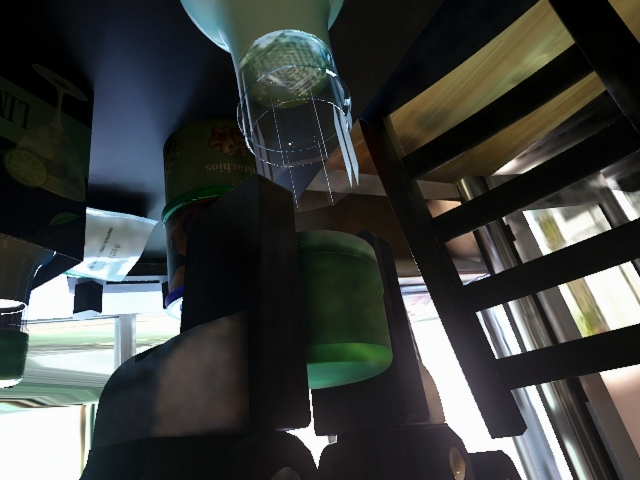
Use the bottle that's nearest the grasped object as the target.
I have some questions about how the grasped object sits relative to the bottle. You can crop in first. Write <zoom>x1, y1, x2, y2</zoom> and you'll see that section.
<zoom>120, 60, 490, 430</zoom>
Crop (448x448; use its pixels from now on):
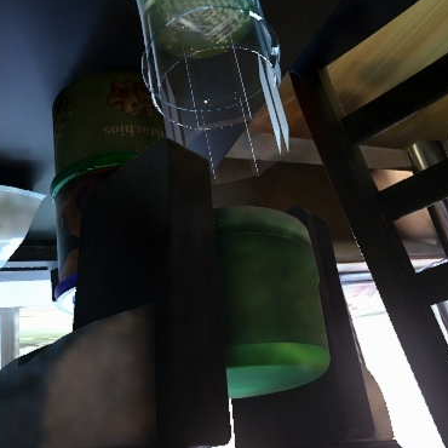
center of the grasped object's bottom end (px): [227, 247]
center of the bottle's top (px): [231, 153]
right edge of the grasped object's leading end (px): [309, 236]
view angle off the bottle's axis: 59°
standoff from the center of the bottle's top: 15.5 mm
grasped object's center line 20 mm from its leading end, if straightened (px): [253, 379]
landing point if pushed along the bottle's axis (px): [210, 163]
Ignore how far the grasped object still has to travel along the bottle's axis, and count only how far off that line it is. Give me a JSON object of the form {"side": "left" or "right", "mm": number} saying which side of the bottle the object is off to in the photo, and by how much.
{"side": "left", "mm": 3.7}
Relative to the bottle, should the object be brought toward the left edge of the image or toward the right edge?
It should be brought toward the right edge.
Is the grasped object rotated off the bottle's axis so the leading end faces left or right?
right
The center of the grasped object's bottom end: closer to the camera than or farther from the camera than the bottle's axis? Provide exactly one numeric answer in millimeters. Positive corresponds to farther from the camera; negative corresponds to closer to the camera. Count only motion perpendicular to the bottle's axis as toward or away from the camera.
+1.7
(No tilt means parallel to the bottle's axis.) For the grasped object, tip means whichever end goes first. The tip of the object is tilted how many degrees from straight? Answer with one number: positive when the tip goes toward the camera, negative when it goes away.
-6°
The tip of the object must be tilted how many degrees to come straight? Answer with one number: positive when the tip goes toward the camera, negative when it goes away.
+6°
